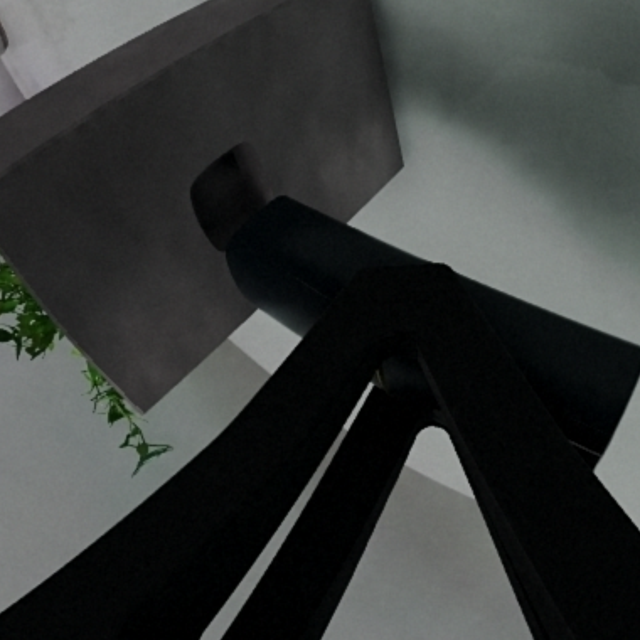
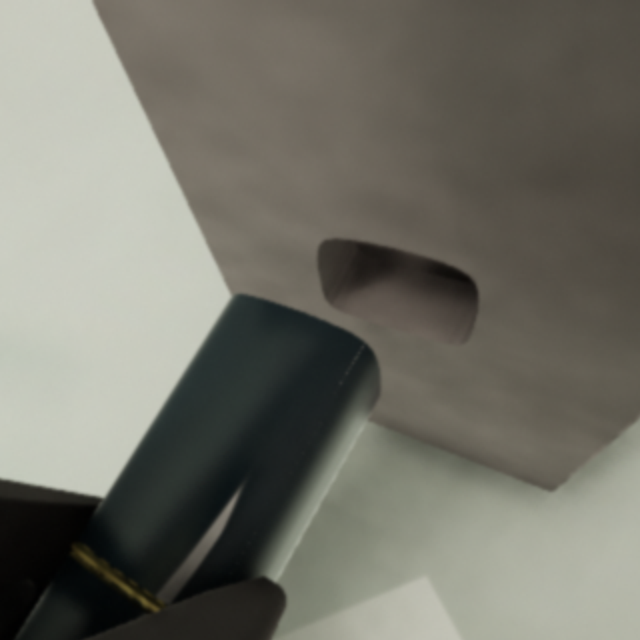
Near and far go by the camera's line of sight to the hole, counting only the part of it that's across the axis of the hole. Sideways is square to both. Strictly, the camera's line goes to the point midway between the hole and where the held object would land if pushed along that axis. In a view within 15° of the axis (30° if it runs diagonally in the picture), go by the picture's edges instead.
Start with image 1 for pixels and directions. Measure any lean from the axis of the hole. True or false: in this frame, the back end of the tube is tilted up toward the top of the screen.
False
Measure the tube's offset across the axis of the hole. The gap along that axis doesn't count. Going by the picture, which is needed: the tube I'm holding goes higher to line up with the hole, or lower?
higher
